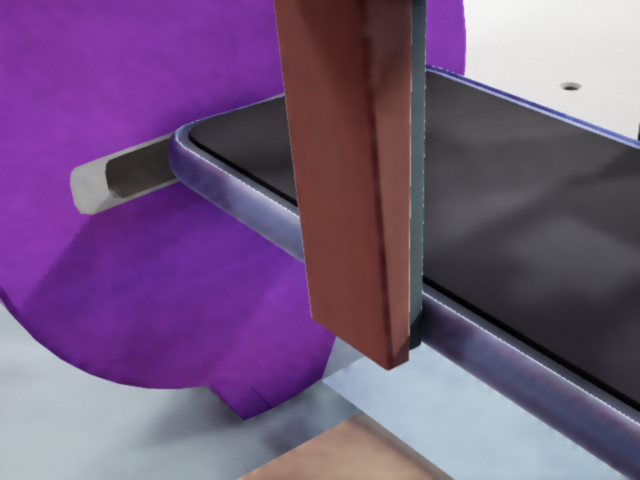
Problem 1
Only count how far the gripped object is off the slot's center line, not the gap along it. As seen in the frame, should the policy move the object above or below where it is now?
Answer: Below
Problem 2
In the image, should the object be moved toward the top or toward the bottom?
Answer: Bottom
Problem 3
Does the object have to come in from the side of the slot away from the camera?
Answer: Yes
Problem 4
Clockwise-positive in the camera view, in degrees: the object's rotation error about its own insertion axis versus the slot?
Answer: 3°
